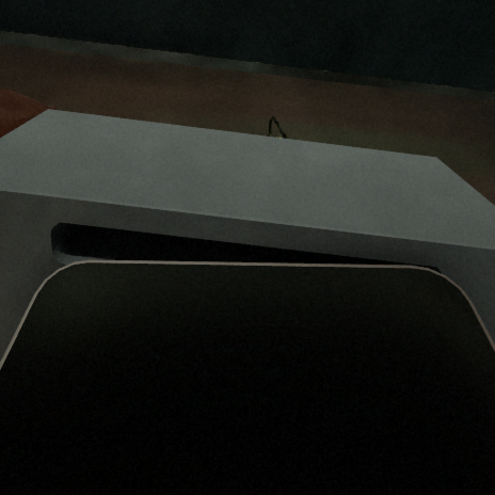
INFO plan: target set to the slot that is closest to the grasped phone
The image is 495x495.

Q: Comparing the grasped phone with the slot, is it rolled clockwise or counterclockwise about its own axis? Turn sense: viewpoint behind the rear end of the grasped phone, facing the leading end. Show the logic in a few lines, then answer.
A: Across its leading end, its midline runs from (73, 267) to (428, 274)
Matched to the slot, that would run from (68, 252) to (419, 288)
So it's rolled about 8° counterclockwise
=> Counterclockwise
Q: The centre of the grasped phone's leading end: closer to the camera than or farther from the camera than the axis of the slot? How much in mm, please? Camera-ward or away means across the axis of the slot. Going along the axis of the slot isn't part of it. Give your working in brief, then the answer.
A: Leading end at (247, 271), slot at (246, 265)
Gap along the axis ≈ 1.5 mm
Pushed straight in, it lands at (247, 265)
Its miss has a component of 0.0 px farther from the camera
Scale that way ≈ 4.11 px/mm
Offset = 0.0 / 4.11 = 0.0 mm
=> 0.0 mm
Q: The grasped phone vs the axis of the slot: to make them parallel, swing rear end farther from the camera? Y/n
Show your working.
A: If it were straight, the grasped phone would be seen about 41° from end-on
It's seen about 54° from end-on
Its rear end leans 54 - 41 = 13° farther from the camera, so its leading end points closer to the camera
=> No
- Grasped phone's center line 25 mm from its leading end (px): (248, 424)
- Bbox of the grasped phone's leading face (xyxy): [67, 254, 435, 287]
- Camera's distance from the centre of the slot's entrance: 7.5 cm
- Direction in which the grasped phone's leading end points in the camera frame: [0.04, -0.61, 0.79]
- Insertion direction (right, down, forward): [0.03, -0.41, 0.91]
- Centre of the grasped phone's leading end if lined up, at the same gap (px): (246, 271)
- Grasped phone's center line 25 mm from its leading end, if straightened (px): (250, 402)
